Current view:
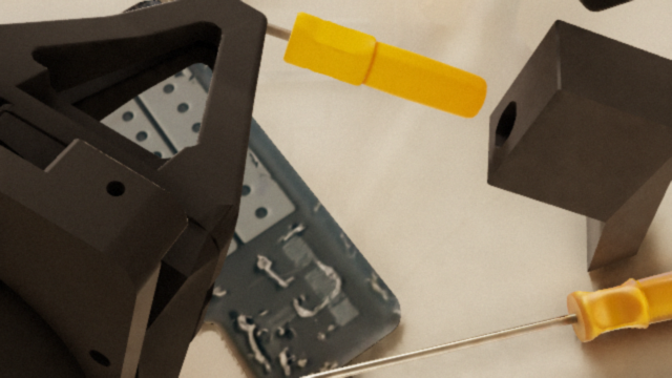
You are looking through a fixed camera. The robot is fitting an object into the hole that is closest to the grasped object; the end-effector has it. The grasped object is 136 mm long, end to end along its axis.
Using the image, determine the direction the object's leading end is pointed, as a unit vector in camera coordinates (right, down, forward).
[0.95, 0.30, 0.12]
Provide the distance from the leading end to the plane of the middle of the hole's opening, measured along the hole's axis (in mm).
7.4 mm
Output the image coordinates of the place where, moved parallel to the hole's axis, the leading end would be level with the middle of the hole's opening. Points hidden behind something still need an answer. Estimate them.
[507, 109]
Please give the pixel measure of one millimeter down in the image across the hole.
4.0
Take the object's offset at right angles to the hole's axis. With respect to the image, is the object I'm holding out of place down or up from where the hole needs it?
up
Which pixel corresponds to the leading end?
[481, 100]
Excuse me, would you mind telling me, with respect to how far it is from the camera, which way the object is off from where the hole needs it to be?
Too far from the camera
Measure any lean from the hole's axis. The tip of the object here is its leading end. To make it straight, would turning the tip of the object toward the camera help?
No
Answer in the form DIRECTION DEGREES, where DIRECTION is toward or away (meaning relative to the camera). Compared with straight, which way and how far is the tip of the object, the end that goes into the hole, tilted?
toward 2
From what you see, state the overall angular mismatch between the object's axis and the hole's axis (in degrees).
2°
